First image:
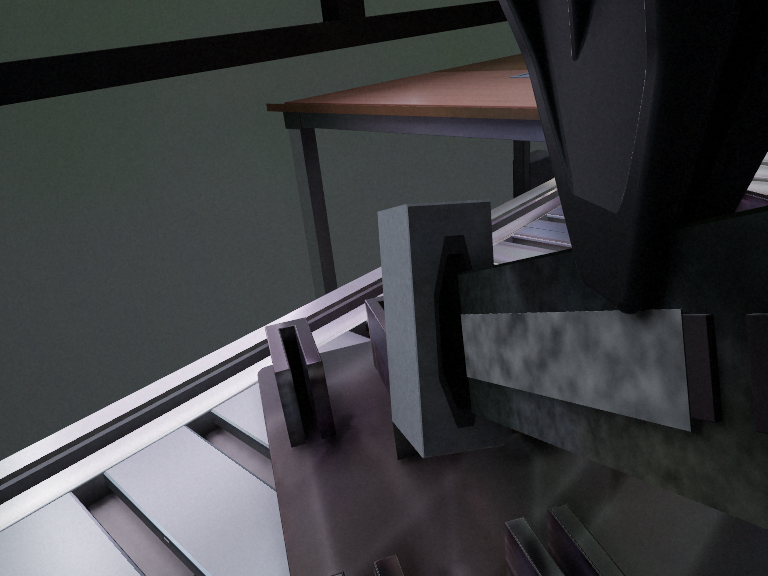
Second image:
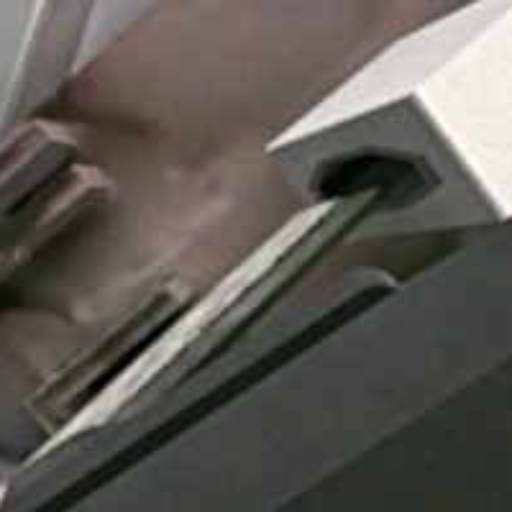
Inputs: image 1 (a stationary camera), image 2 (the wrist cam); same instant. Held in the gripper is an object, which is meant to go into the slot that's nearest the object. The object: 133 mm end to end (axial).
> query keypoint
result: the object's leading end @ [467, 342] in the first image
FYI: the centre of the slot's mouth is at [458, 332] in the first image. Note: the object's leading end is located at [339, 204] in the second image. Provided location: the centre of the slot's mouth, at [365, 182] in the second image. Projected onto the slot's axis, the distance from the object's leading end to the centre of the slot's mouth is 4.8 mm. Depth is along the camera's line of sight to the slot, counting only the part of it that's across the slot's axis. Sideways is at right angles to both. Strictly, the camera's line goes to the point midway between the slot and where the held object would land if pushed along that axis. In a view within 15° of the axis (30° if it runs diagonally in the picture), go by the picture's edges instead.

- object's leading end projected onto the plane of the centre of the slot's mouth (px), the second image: [362, 184]
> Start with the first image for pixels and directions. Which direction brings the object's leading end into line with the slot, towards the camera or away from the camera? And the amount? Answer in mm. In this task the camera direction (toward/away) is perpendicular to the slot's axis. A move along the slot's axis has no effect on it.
0.9 mm towards
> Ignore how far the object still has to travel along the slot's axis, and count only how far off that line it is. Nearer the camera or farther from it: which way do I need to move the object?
Nearer the camera.
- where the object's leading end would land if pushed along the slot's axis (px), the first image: [460, 339]
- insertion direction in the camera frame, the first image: [-0.22, -0.07, 0.97]
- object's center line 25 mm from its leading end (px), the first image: [517, 347]
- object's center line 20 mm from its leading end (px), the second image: [247, 290]
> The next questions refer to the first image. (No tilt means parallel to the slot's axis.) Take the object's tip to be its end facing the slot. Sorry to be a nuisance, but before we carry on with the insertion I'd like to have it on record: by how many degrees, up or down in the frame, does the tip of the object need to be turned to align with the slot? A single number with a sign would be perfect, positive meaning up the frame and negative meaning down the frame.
+7°
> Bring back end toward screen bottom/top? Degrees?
Toward screen bottom, 7°
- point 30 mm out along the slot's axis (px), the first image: [514, 355]
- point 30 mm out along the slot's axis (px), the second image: [215, 309]
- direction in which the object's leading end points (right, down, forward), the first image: [-0.24, 0.05, 0.97]
